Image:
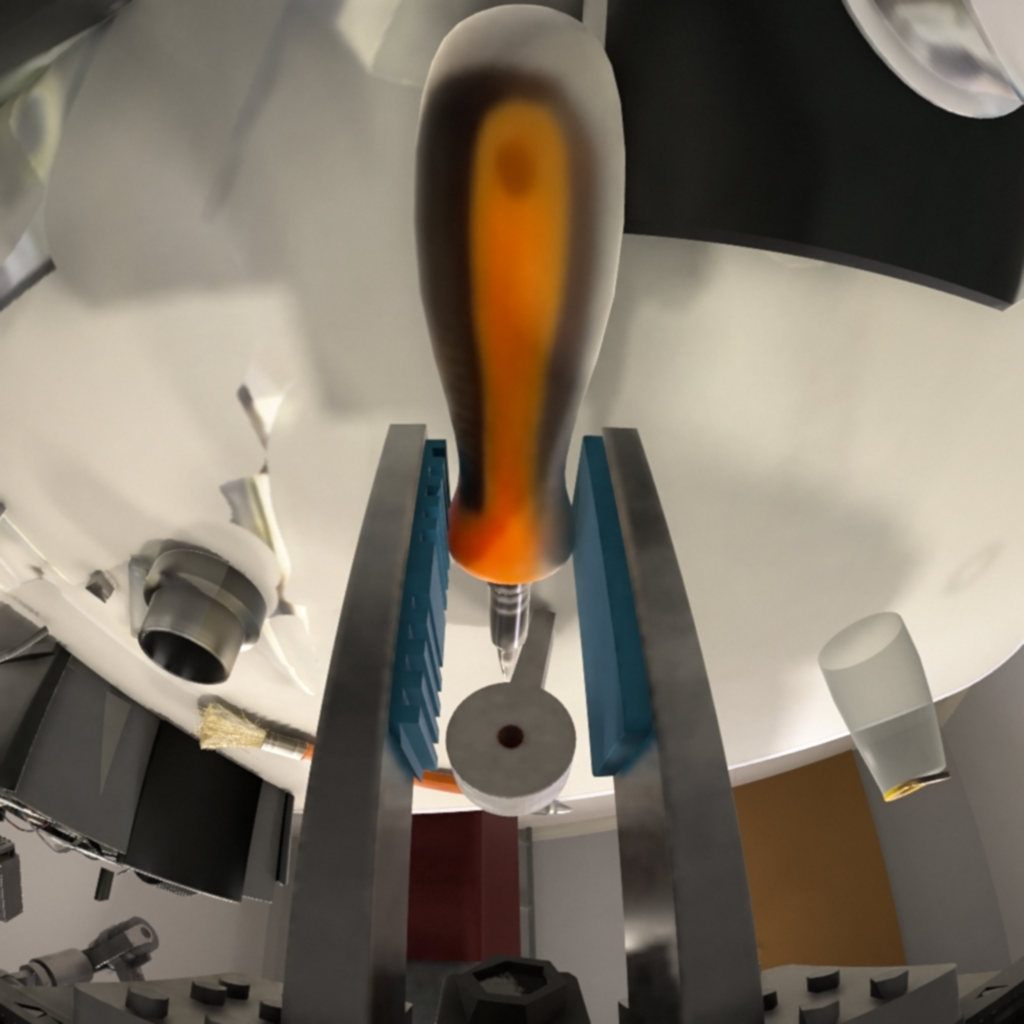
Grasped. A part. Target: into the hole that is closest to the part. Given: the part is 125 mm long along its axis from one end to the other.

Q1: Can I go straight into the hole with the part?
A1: No. Swing the part's back end 3 degrees nearer to the camera, pivoting on its leading end. Then push it straight in.

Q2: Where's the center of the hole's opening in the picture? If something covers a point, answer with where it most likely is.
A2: (510, 736)

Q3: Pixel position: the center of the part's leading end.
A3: (507, 678)

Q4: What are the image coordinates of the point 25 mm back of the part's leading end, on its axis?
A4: (508, 612)

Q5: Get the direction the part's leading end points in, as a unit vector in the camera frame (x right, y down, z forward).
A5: [-0.02, 0.77, 0.64]

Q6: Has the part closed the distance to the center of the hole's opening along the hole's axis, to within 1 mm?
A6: no

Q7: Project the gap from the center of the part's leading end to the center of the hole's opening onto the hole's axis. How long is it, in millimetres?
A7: 35.0 mm

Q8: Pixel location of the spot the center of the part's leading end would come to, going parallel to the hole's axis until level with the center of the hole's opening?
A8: (509, 736)
